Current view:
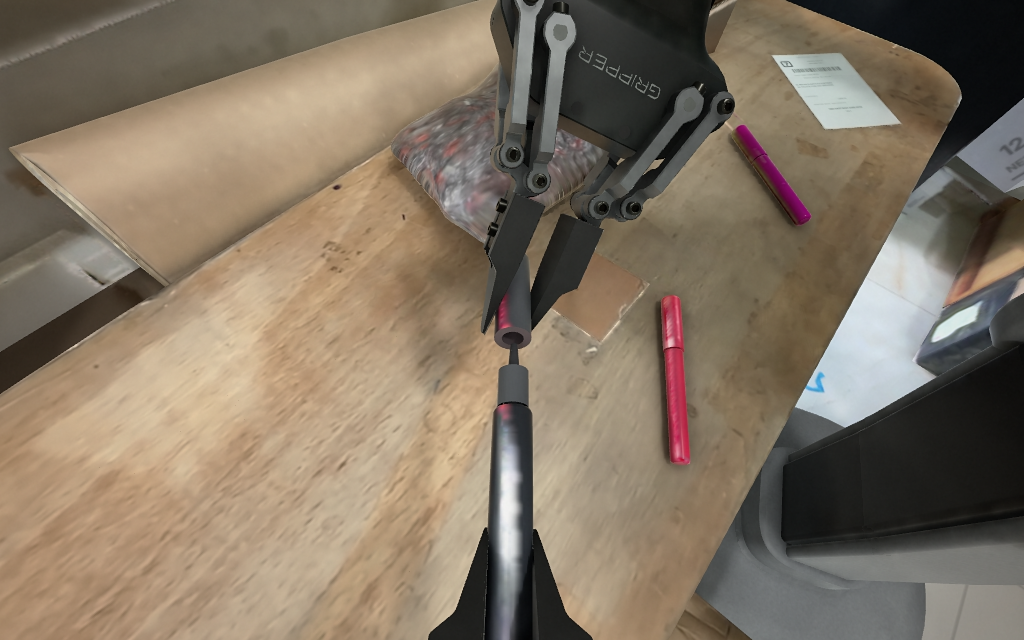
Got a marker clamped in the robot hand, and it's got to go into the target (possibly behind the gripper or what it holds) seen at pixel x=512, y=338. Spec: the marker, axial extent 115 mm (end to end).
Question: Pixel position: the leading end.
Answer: [514, 344]
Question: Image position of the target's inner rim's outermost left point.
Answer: [501, 338]
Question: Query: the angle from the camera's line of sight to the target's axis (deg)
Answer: 52
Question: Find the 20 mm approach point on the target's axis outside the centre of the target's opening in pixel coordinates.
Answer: [512, 380]
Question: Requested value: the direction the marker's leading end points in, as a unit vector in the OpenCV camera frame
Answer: [0.02, -0.81, 0.58]
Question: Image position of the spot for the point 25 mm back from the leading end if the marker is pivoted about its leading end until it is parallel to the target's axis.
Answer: [513, 399]
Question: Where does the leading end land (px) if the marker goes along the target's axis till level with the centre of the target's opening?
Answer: [514, 338]
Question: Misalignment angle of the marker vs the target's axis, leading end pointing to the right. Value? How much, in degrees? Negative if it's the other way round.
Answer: 1
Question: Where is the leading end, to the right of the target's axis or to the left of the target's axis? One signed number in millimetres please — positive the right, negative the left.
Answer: 1
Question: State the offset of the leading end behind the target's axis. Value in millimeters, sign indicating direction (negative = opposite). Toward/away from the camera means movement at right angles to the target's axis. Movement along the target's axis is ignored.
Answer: 0
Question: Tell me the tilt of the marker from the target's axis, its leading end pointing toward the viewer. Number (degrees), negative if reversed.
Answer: 5
